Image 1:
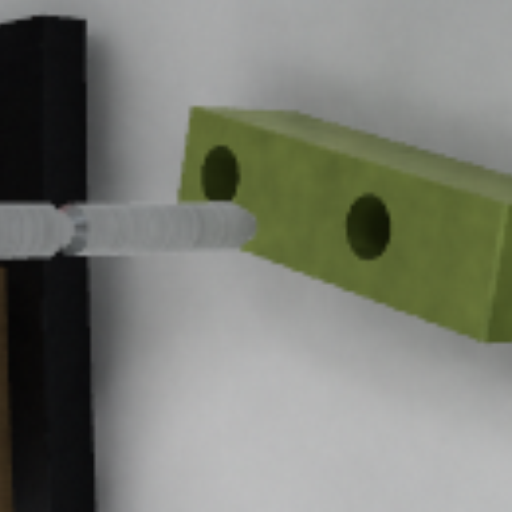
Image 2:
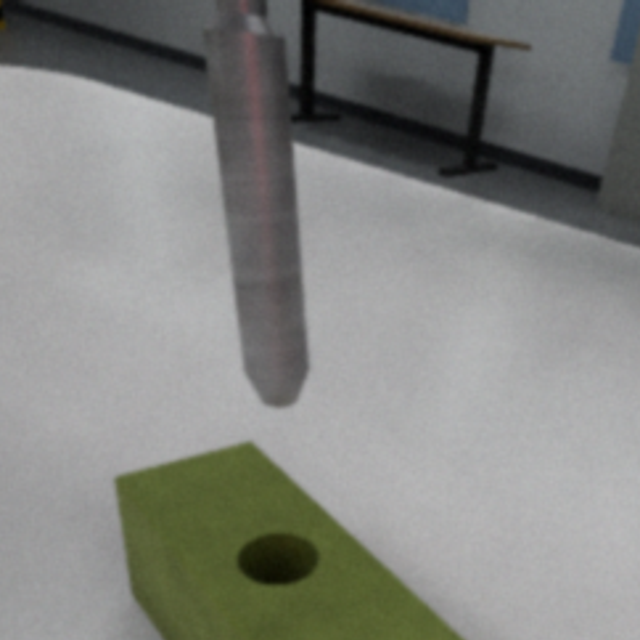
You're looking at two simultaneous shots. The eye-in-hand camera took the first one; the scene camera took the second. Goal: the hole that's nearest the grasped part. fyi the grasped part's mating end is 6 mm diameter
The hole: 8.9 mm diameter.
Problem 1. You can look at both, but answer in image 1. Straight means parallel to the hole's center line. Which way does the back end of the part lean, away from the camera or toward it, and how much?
Toward the camera, 9 degrees.
